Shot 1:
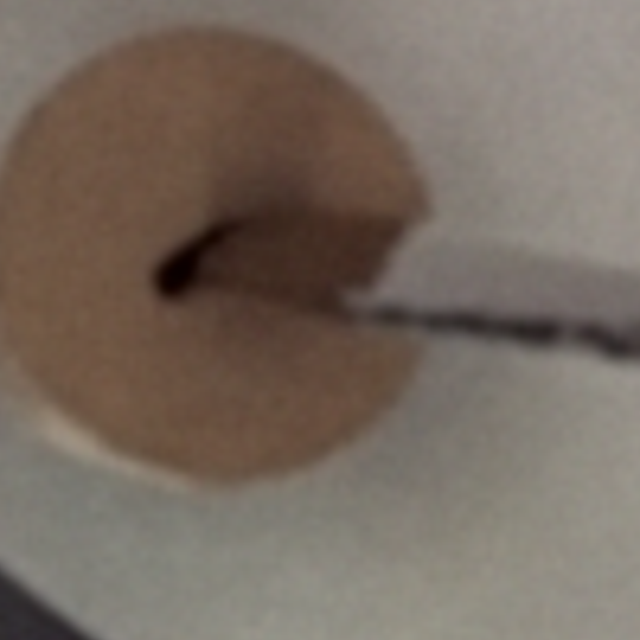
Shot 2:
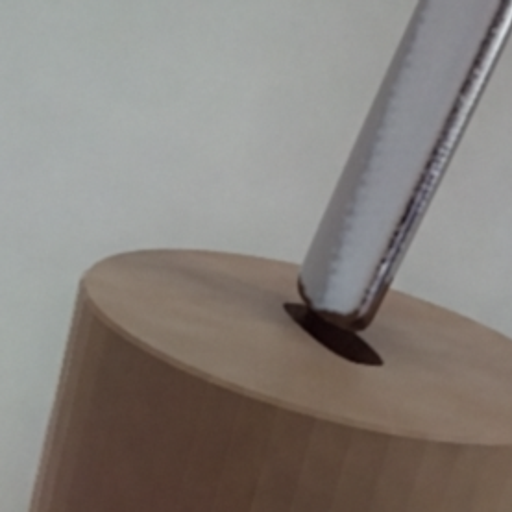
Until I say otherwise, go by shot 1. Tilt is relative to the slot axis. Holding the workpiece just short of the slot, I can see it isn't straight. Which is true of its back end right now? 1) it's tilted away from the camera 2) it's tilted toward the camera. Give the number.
1
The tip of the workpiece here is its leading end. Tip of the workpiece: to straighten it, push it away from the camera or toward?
Away
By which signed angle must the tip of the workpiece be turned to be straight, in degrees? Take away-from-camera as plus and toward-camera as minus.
+2.0°
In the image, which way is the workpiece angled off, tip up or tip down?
Tip up
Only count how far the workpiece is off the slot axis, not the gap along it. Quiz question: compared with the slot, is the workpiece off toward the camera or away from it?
Away from it
